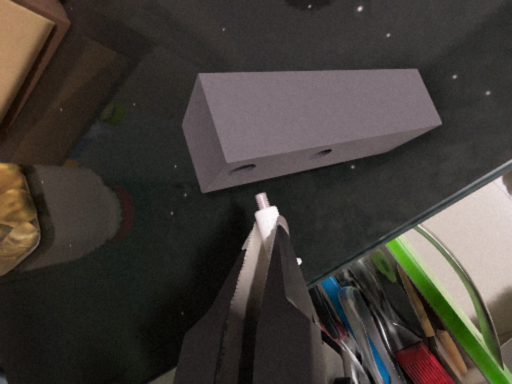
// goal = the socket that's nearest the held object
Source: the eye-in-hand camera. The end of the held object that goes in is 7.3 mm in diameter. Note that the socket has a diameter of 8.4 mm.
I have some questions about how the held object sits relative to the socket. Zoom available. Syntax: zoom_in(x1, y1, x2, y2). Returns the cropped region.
zoom_in(200, 140, 310, 250)
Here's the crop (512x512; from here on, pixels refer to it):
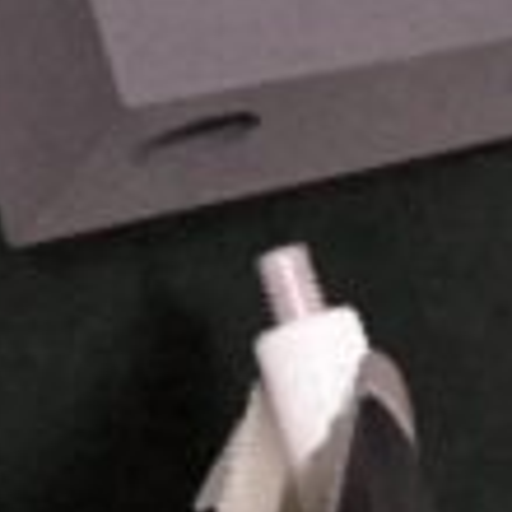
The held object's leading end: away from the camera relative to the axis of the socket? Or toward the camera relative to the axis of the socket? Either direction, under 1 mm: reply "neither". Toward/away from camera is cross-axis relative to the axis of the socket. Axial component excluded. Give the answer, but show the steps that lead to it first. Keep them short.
Leading end at x=278, y=249, socket at x=194, y=140
Gap along the axis ≈ 6.8 mm
Pushed straight in, it lands at x=246, y=154
Its miss has a component of 29.1 px away from the camera
Scale that way ≈ 3.67 px/mm
Offset = 29.1 / 3.67 = 7.9 mm
So: Away
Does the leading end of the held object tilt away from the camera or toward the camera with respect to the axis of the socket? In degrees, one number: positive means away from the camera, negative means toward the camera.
-1
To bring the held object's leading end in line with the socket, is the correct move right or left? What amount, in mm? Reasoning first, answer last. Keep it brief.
Leading end at x=278, y=249, socket at x=194, y=140
Gap along the axis ≈ 6.8 mm
Pushed straight in, it lands at x=246, y=154
Its miss has a component of 45.2 px right
Scale that way ≈ 15.62 px/mm
Offset = 45.2 / 15.62 = 2.9 mm
So: Left, 2.9 mm
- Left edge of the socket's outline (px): x=128, y=162
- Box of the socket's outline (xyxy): [128, 112, 260, 166]
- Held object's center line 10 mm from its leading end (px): x=326, y=394
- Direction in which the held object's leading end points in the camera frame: [-0.31, -0.94, 0.14]
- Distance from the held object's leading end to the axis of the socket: 8.4 mm
